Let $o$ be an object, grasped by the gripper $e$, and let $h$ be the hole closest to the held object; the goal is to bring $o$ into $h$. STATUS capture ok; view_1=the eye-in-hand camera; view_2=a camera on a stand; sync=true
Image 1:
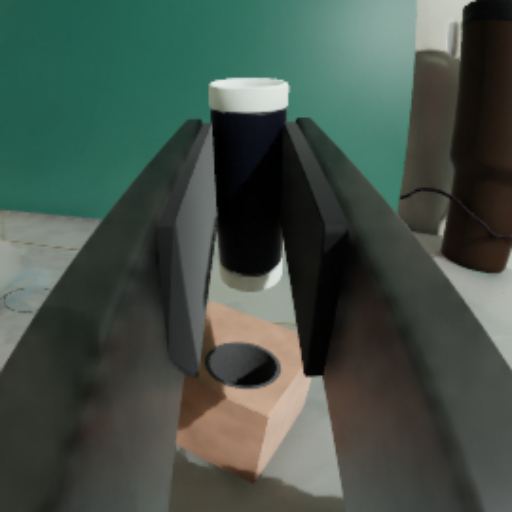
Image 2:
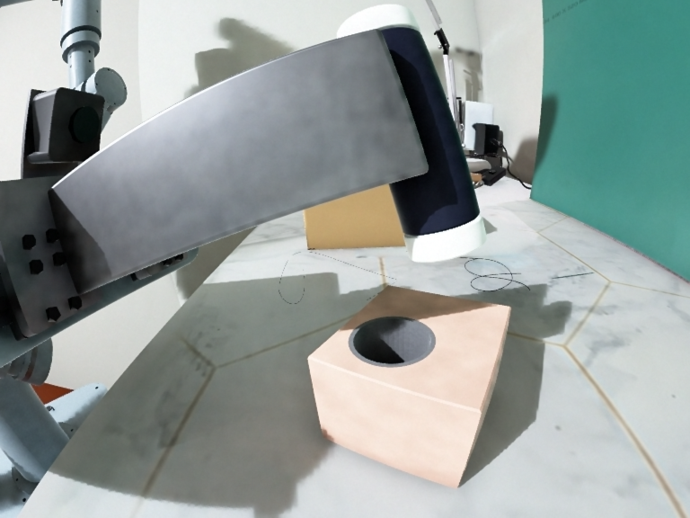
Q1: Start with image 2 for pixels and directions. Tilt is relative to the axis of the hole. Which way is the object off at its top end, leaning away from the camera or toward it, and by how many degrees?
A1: Away from the camera, 6°

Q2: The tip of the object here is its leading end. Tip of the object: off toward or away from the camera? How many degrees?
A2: Toward, 6°

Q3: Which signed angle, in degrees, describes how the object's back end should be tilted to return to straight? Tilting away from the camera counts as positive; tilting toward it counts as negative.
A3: -6°

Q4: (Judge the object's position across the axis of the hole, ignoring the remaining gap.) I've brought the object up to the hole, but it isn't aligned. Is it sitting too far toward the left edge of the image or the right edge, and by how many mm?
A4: The right edge, 14 mm

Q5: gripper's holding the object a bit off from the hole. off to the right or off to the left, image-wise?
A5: to the right

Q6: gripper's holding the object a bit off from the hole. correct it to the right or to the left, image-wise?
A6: to the left

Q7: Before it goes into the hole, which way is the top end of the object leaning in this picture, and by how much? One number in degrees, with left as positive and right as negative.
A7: 15°

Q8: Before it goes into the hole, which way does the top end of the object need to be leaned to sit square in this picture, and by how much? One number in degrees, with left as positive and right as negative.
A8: -15°

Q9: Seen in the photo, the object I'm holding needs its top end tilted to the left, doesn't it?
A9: No
